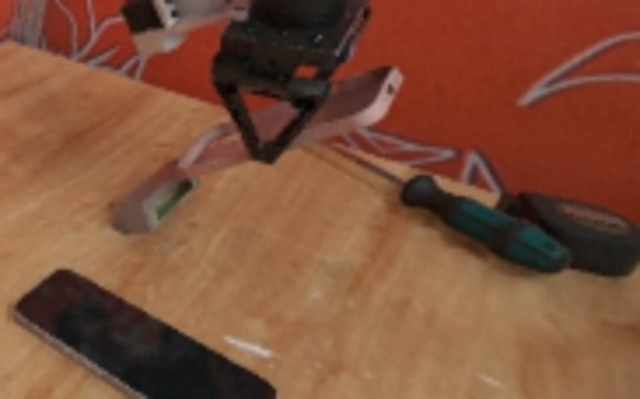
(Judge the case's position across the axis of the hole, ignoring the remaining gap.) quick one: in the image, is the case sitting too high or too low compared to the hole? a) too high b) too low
a

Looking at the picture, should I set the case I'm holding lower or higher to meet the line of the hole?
lower

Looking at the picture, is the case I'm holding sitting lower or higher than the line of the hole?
higher

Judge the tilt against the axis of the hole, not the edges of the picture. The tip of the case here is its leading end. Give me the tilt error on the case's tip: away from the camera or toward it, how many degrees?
Away from the camera, 12.0°

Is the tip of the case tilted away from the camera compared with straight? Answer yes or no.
yes

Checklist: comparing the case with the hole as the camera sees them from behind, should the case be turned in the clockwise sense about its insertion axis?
Yes

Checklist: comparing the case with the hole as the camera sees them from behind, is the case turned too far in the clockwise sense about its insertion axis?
No

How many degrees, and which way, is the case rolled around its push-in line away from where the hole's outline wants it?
10.0° counterclockwise.

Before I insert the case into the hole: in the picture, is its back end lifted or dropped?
Lifted
